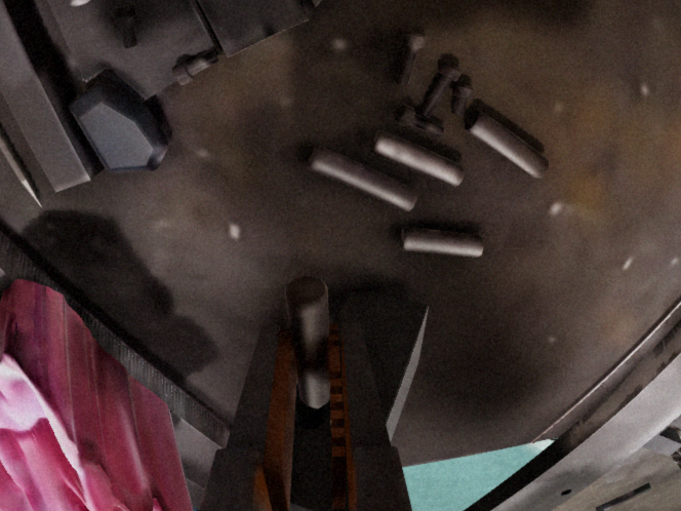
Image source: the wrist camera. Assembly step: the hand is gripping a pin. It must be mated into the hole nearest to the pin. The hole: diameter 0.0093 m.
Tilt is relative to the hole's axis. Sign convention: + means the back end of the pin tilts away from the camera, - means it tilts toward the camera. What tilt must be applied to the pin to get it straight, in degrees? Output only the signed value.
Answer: +7
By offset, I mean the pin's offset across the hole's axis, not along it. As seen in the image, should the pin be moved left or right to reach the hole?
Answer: Left
